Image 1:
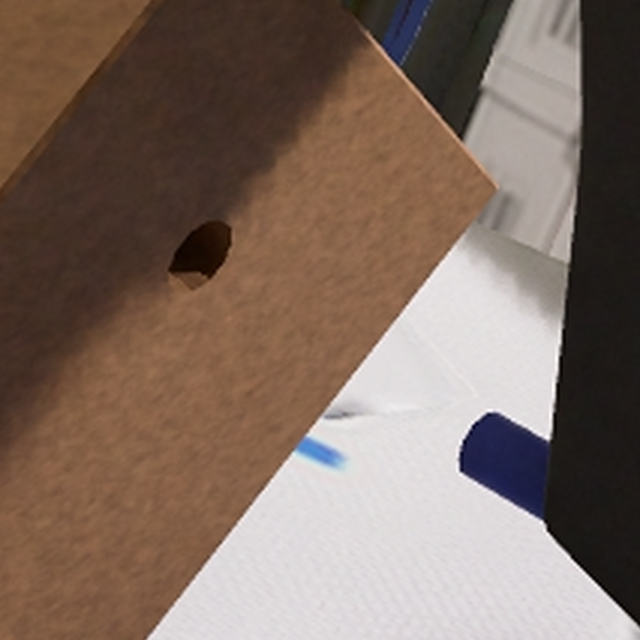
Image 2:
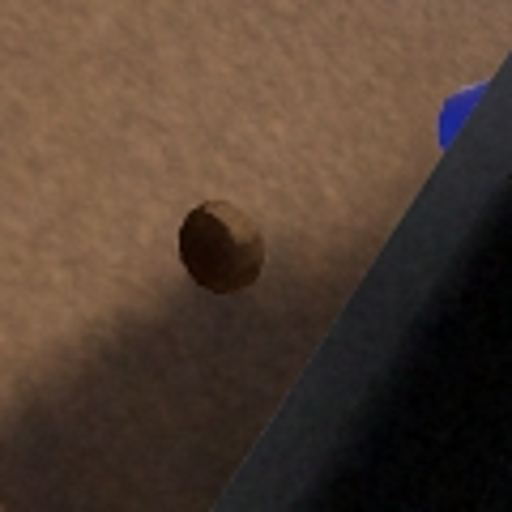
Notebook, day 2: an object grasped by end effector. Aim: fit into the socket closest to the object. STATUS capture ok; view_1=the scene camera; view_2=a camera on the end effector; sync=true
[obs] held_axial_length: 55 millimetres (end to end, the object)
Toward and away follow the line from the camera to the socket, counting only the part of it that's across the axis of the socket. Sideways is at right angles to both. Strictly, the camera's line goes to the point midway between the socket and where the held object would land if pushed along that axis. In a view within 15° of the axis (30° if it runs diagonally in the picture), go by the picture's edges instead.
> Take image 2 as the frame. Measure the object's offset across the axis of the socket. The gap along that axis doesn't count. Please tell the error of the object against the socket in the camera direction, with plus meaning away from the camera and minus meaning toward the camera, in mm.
-2.0 mm

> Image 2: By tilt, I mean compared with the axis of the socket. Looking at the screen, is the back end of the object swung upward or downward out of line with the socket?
downward

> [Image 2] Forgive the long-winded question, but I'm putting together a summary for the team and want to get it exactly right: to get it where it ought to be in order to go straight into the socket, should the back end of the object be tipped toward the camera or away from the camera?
Away

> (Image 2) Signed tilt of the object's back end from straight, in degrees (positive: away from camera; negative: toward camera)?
-6°
